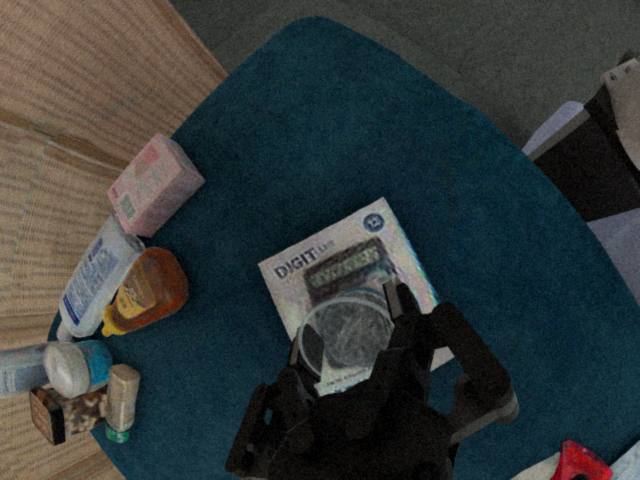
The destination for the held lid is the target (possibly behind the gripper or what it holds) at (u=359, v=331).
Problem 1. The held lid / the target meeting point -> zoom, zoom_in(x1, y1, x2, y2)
zoom_in(280, 240, 470, 430)
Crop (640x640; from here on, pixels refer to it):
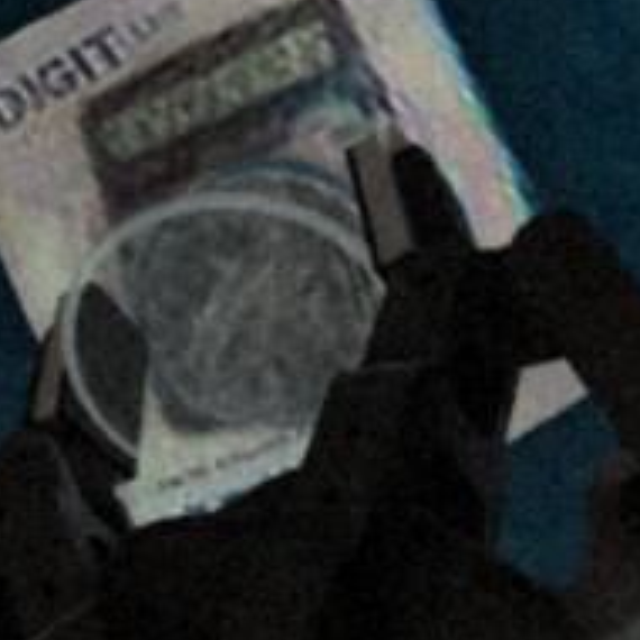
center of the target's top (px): (266, 306)
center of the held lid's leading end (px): (238, 336)
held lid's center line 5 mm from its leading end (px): (234, 350)
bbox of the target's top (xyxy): [126, 166, 409, 440]
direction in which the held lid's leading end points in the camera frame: [0.21, -0.20, 0.96]
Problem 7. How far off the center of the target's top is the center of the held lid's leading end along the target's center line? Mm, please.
Hard to tell when looking along the axis: roughly 21 to 42 mm. A look from the side would help.
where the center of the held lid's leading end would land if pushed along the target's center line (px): (247, 301)
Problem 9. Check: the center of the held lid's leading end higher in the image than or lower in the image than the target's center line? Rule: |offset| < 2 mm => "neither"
neither
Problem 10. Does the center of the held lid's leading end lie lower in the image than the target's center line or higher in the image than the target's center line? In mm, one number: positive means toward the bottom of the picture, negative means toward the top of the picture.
-1.0
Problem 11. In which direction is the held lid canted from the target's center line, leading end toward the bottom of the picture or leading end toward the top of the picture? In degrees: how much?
17° up
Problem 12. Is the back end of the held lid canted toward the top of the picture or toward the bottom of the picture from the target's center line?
down
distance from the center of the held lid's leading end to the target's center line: 4.0 mm
